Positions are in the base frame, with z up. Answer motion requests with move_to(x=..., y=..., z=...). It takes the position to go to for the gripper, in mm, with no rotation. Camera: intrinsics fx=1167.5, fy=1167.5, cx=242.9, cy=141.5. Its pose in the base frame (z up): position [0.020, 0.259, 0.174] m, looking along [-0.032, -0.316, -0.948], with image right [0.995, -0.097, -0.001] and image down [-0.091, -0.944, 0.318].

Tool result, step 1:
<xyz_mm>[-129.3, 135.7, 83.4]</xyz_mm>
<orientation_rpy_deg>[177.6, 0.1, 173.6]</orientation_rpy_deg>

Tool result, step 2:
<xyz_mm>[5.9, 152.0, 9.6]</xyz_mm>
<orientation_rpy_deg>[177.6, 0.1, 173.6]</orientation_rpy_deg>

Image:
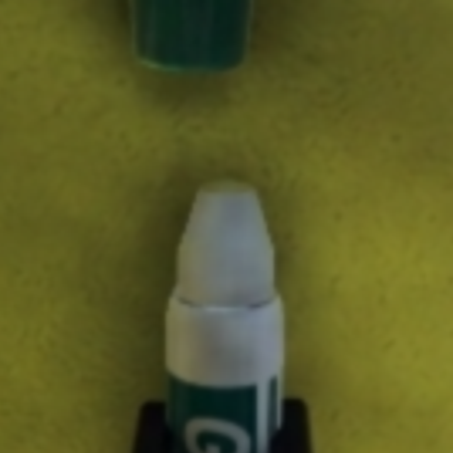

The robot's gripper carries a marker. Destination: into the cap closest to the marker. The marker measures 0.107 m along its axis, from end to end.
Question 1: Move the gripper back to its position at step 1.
move_to(x=-129.3, y=135.7, z=83.4)
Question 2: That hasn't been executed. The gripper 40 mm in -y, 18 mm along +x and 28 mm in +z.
move_to(x=23.9, y=112.0, z=37.6)
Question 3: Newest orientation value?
[177.6, 0.1, 173.6]
